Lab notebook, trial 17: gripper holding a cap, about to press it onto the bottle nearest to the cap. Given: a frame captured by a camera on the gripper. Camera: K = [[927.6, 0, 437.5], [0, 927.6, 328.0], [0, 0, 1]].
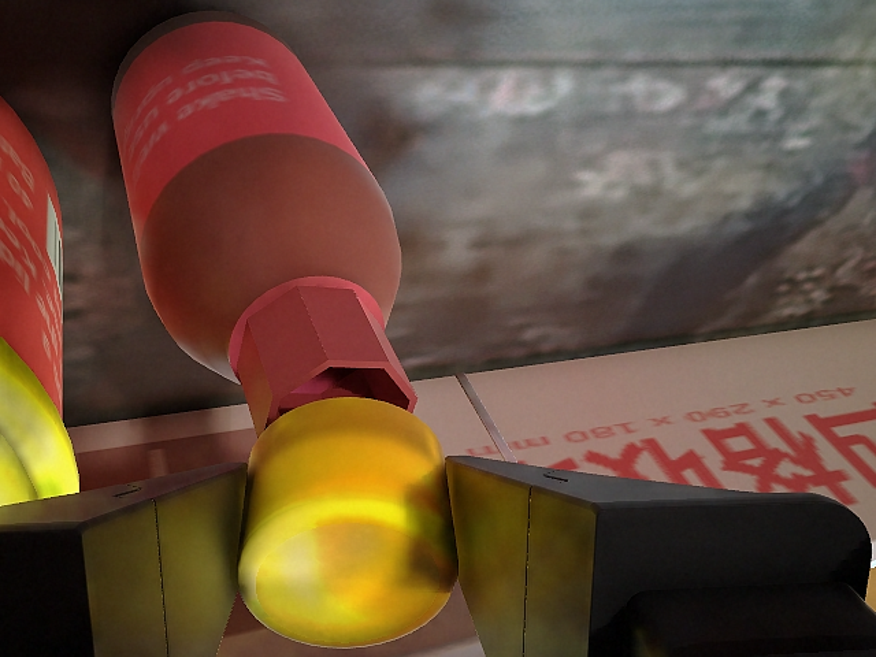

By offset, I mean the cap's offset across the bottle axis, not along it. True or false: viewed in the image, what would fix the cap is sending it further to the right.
True

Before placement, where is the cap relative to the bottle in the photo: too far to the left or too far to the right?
It's too far to the left.

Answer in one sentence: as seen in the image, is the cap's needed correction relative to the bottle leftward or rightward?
Its needed correction is rightward.

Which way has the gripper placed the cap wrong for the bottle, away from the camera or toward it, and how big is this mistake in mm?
Away from the camera, 5.2 mm.

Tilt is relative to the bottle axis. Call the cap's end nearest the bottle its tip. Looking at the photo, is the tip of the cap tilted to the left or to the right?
To the right.

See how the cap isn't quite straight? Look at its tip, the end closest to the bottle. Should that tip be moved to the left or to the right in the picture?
Left

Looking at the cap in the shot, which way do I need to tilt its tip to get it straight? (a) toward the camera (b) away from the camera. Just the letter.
a

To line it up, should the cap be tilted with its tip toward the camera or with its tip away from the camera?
Tilt it 4.7° with its tip toward the camera.

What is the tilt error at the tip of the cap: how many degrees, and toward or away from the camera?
4.7° away from the camera
